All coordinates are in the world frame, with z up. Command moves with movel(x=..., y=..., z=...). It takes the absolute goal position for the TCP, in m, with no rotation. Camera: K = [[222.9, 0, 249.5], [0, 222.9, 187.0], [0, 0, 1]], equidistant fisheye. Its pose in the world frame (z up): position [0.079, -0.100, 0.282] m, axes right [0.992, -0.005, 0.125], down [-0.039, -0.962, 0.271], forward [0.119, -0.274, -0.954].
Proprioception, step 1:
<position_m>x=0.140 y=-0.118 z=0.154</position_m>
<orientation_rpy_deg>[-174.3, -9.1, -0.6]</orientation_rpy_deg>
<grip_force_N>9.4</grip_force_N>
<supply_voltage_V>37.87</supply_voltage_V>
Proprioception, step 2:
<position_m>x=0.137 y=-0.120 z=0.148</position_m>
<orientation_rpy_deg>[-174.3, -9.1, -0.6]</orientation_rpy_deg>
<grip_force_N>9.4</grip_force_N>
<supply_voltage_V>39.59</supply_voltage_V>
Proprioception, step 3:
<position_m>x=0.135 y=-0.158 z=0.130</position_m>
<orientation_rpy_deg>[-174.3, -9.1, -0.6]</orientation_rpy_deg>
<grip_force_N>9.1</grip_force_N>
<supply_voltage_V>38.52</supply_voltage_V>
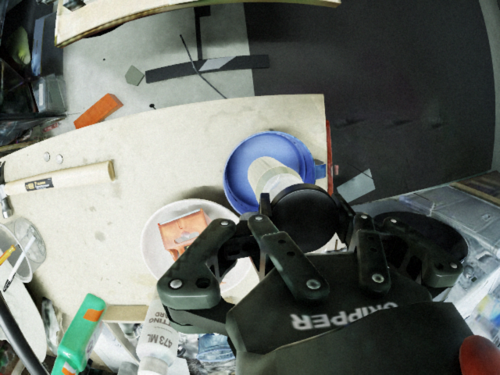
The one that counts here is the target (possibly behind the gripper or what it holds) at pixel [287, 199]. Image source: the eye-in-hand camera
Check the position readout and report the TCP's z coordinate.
0.130 m

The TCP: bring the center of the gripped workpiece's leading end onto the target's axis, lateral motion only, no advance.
movel(x=0.135, y=-0.158, z=0.130)
